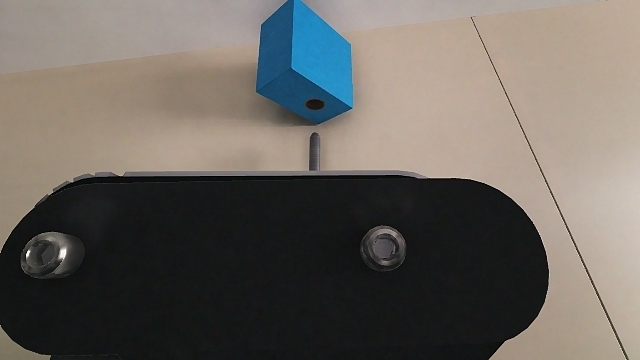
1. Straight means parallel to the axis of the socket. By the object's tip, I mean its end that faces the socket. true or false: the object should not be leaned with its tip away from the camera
true
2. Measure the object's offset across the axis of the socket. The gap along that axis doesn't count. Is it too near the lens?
No
